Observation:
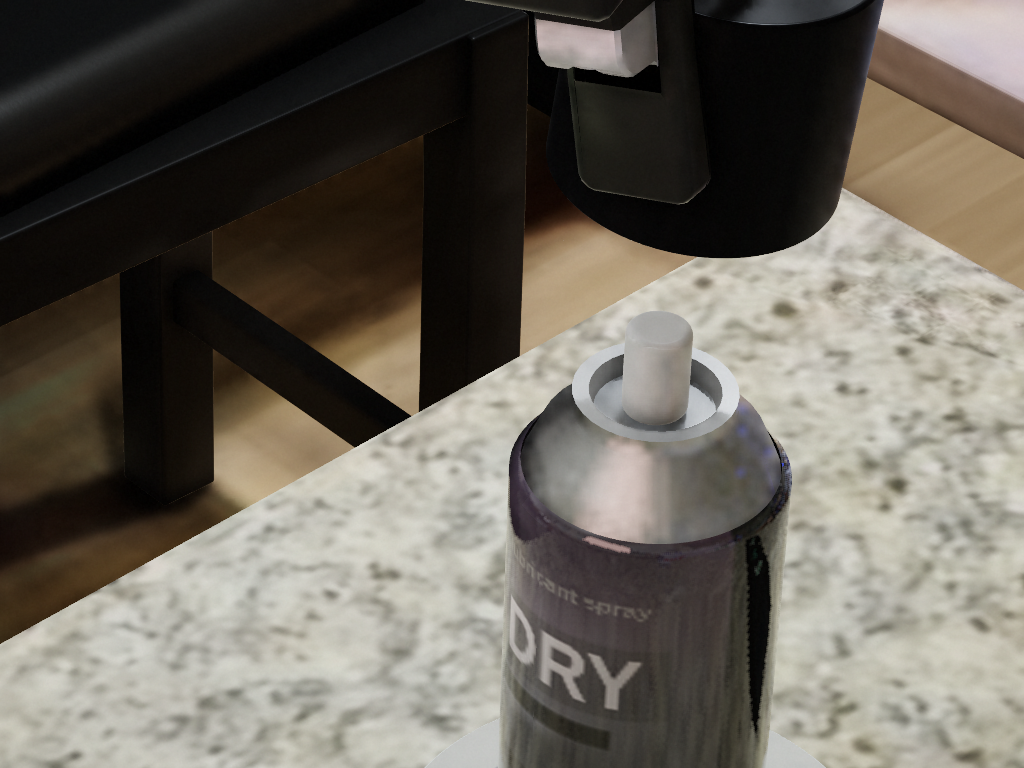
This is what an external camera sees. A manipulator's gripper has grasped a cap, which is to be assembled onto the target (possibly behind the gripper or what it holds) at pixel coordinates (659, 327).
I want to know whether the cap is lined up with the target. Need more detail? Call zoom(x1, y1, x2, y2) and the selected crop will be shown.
zoom(444, 0, 1024, 580)
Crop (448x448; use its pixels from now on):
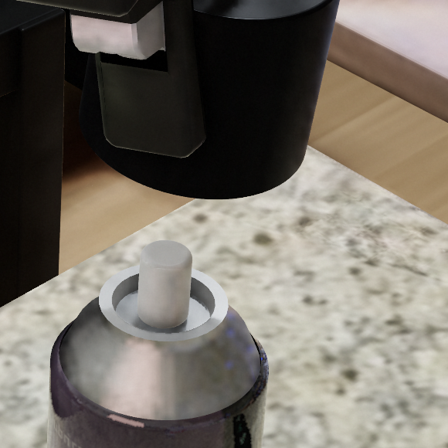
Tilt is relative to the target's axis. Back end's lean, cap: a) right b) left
a
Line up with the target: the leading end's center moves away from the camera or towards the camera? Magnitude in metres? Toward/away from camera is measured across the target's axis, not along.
0.003 m towards
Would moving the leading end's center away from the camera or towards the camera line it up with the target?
towards
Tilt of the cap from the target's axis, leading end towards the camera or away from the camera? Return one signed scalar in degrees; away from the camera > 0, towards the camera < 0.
1
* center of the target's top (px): (166, 252)
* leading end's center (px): (192, 130)
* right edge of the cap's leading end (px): (306, 147)
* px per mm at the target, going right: 4.4
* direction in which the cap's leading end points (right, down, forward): [-0.13, 0.78, 0.62]
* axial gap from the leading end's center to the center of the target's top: 0.032 m
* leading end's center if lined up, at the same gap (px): (174, 136)
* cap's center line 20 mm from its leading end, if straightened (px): (197, 54)
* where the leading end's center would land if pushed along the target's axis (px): (184, 246)
